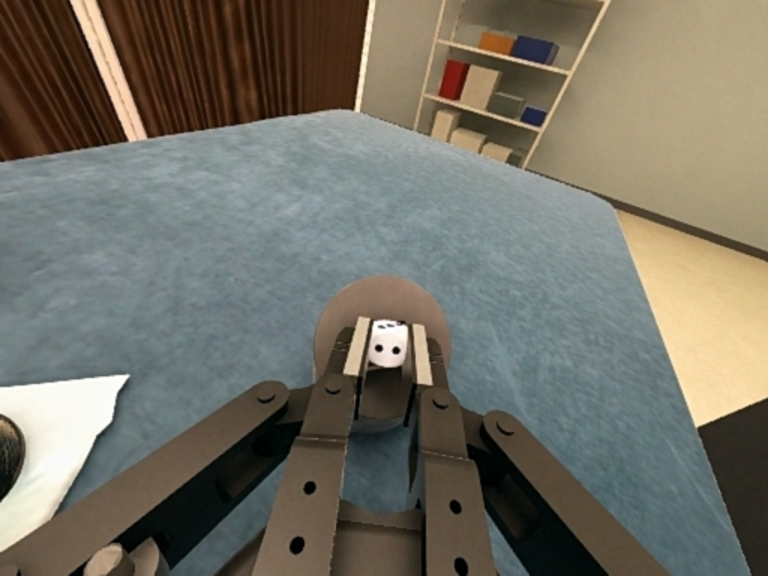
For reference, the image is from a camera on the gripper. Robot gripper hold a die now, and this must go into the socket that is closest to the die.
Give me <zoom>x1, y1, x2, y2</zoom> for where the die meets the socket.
<zoom>300, 270, 450, 420</zoom>
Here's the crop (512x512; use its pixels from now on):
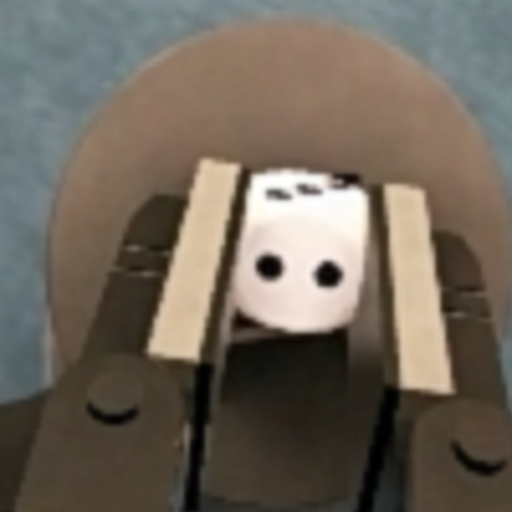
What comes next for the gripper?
Tilt the die's rear end 13.8° right and 16.9° toward the top of the picture, pivoting on its leading end. Roll it 10.9° counterclockwise, as seen from its rear end. Move the die 4.1 mm toward the bottom of the picture. Then slide it straight in.
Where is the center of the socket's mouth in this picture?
(293, 255)
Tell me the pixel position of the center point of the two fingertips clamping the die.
(300, 263)
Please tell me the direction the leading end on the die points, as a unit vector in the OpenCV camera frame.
[0.04, -0.16, 0.99]
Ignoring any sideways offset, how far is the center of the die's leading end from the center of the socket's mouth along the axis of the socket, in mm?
Can't tell exactly from nearly end-on: roughly 0 to 12 mm. A side view would settle it.
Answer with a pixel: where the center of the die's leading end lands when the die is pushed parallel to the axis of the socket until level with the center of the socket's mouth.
(296, 227)
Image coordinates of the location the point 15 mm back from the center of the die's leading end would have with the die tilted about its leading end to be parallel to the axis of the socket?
(328, 232)
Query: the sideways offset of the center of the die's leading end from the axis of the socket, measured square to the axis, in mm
4.1 mm
